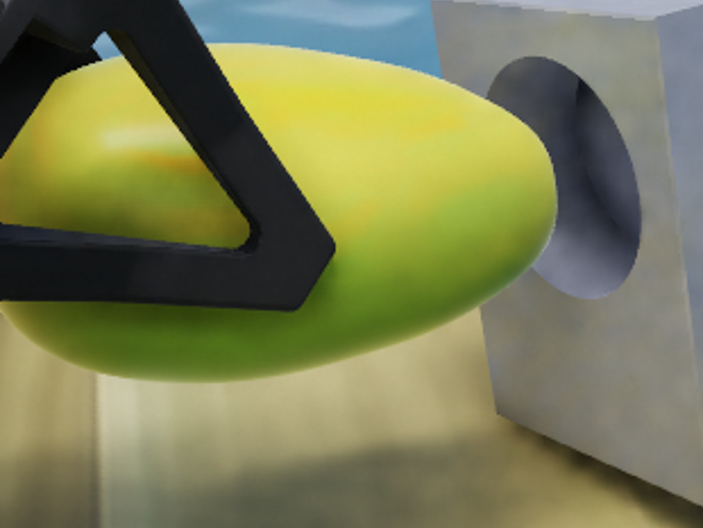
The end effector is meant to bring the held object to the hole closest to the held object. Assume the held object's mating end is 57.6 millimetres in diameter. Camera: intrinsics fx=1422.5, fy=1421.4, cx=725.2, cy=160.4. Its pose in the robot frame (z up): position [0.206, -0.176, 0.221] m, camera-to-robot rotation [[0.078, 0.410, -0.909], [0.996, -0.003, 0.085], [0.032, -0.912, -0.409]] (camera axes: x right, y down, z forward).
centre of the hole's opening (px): (556,179)
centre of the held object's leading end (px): (529,195)
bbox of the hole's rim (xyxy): [481, 56, 641, 298]
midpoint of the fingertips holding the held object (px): (247,247)
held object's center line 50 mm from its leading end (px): (317,205)
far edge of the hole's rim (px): (493,201)
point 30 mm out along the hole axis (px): (449,216)
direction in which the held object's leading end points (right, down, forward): [0.79, -0.03, 0.61]
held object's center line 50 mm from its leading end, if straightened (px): (333,264)
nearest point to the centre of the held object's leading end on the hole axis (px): (522,191)
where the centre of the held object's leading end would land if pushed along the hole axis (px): (564,183)

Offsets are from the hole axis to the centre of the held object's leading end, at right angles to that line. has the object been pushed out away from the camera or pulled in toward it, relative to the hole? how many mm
pulled in toward the camera, 2 mm

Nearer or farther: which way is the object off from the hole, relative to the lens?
Nearer

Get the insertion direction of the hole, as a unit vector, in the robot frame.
[-0.64, 0.77, 0.00]

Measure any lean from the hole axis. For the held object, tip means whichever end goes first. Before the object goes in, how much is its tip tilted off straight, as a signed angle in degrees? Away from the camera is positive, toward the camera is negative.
-2°

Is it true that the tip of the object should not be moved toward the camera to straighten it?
Yes

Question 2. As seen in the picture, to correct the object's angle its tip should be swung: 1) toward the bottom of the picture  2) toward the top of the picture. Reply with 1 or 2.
2

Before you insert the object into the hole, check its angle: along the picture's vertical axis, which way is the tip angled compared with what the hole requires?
Down
